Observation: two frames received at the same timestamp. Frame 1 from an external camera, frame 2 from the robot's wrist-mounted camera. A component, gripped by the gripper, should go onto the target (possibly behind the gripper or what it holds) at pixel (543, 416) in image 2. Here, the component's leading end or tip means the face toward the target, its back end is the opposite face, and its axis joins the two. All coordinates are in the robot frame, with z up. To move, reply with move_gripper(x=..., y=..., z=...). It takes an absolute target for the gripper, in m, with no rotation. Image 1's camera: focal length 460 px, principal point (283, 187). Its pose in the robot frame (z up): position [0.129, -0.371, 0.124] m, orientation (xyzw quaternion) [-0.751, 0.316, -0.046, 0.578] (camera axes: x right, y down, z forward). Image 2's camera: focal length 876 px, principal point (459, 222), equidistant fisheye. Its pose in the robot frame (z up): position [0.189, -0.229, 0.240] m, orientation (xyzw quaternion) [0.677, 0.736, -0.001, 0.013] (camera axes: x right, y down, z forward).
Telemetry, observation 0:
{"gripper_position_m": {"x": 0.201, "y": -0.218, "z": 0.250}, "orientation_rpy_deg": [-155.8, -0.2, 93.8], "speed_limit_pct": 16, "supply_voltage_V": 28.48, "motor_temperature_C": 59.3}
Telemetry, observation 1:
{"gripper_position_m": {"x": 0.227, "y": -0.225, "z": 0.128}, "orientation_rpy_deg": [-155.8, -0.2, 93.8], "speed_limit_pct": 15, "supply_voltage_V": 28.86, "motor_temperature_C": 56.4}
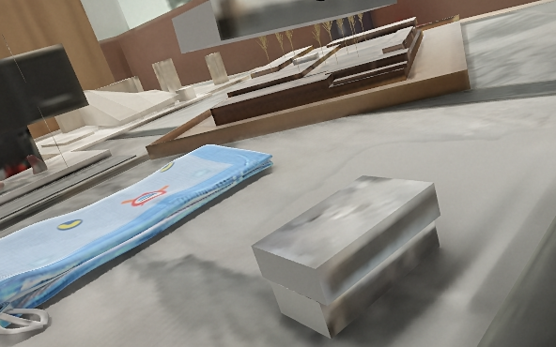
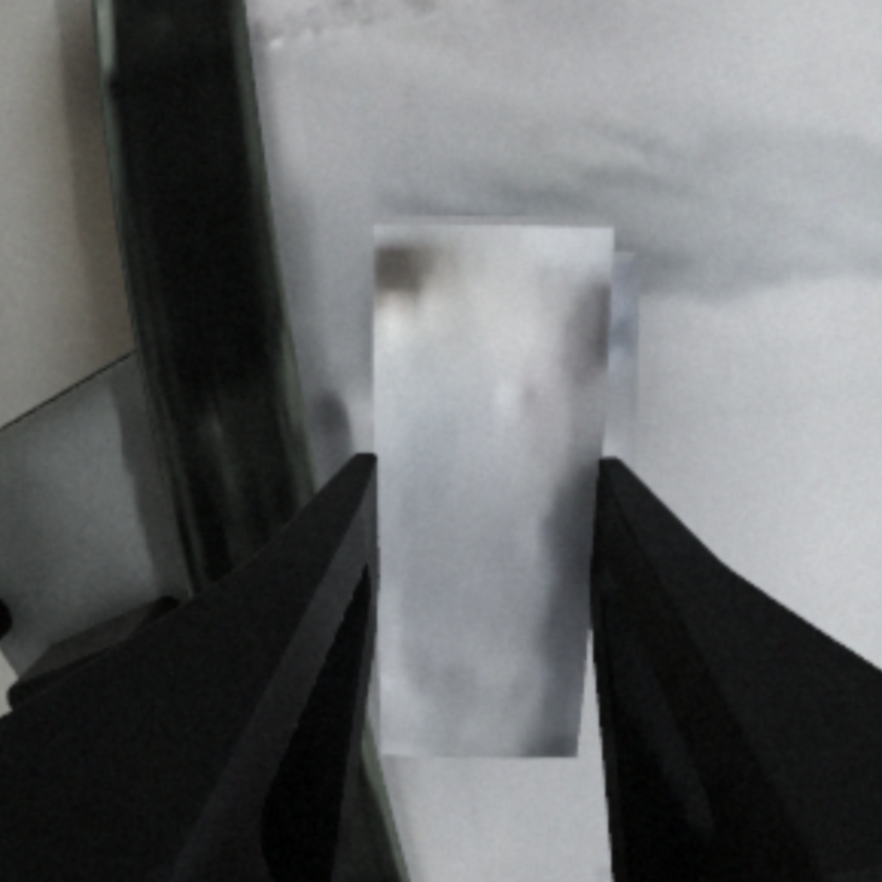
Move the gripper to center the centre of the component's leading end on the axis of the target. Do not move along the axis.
move_gripper(x=0.235, y=-0.210, z=0.128)
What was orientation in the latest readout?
[-155.8, -0.2, 93.8]
